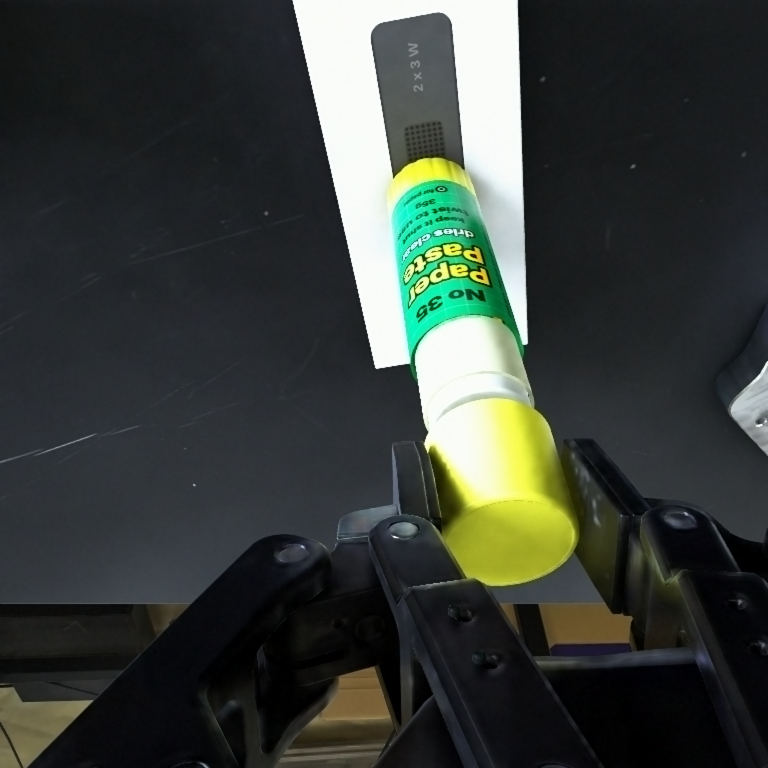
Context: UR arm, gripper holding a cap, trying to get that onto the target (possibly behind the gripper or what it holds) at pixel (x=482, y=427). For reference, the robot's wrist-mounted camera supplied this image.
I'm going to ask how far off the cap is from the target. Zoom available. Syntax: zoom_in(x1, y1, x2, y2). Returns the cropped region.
zoom_in(370, 340, 640, 610)
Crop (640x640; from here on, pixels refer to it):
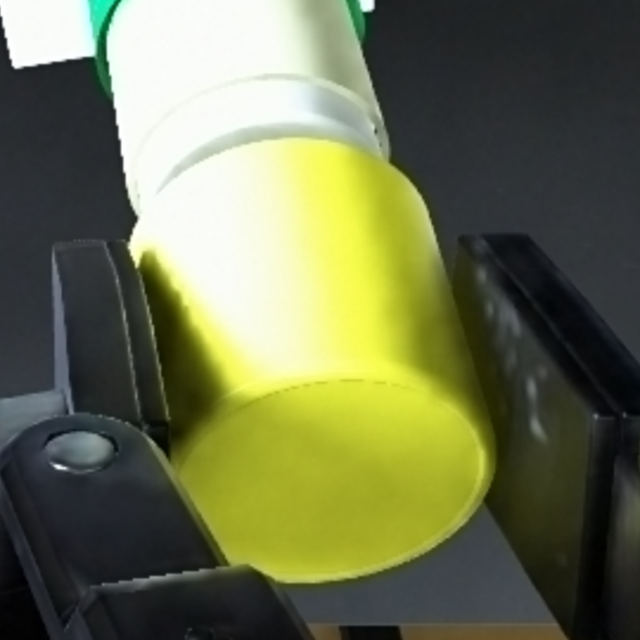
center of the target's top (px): (266, 206)
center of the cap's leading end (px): (278, 252)
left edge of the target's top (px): (144, 232)
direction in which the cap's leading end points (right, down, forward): [-0.04, -0.63, 0.77]
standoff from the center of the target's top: 3.7 mm
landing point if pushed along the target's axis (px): (272, 225)
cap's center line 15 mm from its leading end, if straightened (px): (305, 371)
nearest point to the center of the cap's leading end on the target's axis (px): (272, 233)
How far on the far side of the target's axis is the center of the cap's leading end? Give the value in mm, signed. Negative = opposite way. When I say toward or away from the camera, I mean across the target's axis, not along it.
3.0
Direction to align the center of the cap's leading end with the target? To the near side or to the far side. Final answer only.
near side
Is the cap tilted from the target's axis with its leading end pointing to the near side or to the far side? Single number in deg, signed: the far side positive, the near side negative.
4
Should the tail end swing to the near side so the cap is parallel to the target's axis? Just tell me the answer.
no
